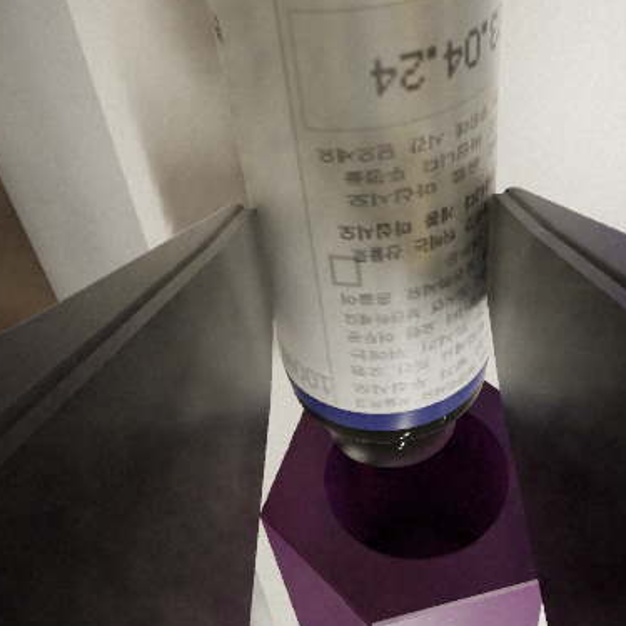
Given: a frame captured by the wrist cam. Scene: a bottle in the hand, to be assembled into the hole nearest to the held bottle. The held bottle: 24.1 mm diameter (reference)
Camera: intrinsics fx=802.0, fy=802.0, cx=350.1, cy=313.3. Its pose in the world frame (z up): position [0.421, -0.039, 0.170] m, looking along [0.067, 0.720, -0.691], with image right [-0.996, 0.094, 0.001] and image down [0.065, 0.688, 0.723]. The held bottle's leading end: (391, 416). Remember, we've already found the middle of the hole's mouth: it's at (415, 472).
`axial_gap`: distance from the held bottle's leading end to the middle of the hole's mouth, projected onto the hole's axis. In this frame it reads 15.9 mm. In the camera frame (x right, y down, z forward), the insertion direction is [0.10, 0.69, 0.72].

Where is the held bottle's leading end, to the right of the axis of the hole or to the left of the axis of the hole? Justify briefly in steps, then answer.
Leading end at (391, 416), hole at (415, 472)
Gap along the axis ≈ 15.9 mm
Pushed straight in, it lands at (399, 484)
Its miss has a component of 17.5 px to the left
Scale that way ≈ 7.14 px/mm
Offset = 17.5 / 7.14 = 2.5 mm
Final answer: left
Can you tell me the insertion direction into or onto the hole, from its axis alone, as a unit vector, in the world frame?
[-0.01, 1.00, 0.00]
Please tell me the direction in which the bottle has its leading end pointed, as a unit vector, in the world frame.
[0.00, 1.00, 0.10]
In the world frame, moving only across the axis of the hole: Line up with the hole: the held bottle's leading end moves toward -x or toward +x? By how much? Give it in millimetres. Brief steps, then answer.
Move to the right ≈ 2.5 mm, along [-1.00, -0.01, -0.03]
Move away from the viewer ≈ 1.6 mm, along [0.03, 0.00, -1.00]
x: 2.5 × -1.0 + 1.6 × 0.03 = -2.5 mm
Final answer: 2.5 mm -x
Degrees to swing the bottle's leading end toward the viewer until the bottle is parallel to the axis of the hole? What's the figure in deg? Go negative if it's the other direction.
-6
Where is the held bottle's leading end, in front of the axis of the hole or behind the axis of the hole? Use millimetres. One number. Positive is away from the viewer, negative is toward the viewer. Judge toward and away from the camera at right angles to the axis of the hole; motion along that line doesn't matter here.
-1.6
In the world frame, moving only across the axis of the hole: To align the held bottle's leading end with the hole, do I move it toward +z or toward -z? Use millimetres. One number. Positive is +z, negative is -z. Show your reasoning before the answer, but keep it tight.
Move to the right ≈ 2.5 mm, along [-1.00, -0.01, -0.03]
Move away from the viewer ≈ 1.6 mm, along [0.03, 0.00, -1.00]
z: 2.5 × -0.03 + 1.6 × -1.0 = -1.7 mm
Final answer: -1.7
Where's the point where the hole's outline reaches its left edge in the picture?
(323, 480)
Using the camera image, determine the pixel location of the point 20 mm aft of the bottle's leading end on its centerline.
(380, 293)
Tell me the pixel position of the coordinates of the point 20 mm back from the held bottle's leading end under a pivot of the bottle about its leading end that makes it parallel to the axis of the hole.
(379, 305)
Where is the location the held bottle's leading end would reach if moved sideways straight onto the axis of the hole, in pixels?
(410, 404)
